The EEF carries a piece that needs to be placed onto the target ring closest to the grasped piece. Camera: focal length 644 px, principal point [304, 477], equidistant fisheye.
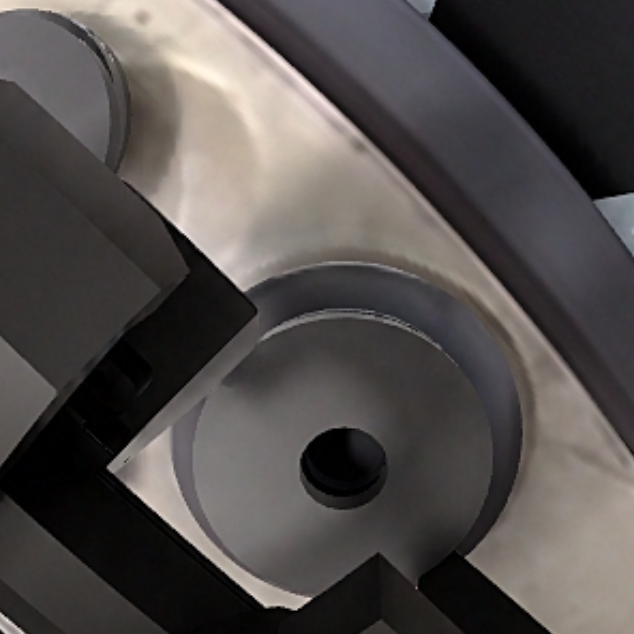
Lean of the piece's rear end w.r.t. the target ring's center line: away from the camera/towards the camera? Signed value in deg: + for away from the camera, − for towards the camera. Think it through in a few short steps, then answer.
If it were straight, the piece would be seen about 18° from end-on
It's seen about 22° from end-on
Its rear end leans 22 - 18 = 4° away from the camera, so its leading end points towards the camera
Answer: 4
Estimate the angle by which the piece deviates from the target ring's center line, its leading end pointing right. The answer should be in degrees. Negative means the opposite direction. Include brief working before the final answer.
Leading end at [342, 458]
10 mm back along its center line: [344, 473]
If it were straight, that would be at [342, 471]
The difference has a component of 2.1 px right
At about 4.18 px/mm, that's 2.1 / 4.18 = 0.5 mm
Its rear end leans asin(0.5 / 10) = 3° that way, so its leading end points left
Answer: -3
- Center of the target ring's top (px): [345, 451]
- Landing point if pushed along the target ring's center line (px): [343, 450]
